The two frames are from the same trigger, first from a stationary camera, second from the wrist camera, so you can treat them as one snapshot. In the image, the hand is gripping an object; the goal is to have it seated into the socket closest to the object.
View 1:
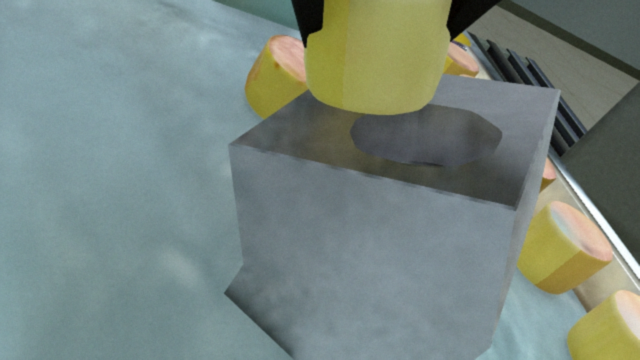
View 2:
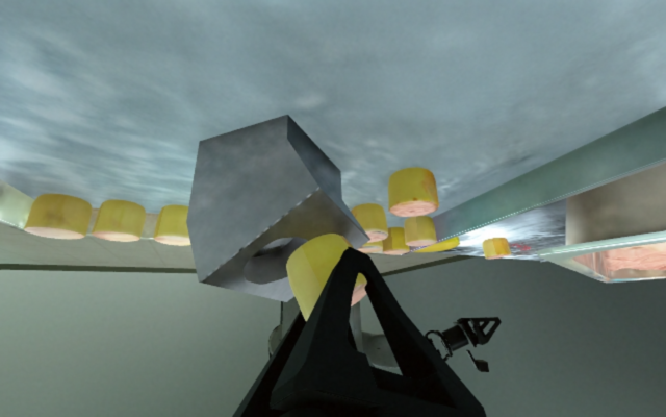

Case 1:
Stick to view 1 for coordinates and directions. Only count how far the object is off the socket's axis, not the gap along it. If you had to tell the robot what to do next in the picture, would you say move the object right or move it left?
I'd say move it right.
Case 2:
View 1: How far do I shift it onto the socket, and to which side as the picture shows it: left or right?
15.7 mm to the right
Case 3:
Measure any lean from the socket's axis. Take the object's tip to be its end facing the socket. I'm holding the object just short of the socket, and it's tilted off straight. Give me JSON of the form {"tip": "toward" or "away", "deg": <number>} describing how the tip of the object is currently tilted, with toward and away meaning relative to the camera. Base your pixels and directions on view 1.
{"tip": "toward", "deg": 5}
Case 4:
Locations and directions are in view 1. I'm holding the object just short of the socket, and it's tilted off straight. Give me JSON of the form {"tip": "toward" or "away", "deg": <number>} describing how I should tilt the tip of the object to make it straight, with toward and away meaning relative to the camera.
{"tip": "away", "deg": 5}
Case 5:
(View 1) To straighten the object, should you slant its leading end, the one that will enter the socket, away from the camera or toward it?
away
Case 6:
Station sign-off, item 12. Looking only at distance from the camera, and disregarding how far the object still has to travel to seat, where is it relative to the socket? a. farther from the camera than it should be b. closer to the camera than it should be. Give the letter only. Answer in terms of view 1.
a
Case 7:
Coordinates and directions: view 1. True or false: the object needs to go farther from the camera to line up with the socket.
False
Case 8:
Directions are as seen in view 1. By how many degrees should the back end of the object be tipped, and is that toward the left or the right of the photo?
5°, toward the left.
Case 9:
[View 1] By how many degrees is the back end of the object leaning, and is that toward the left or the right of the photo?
5°, toward the right.
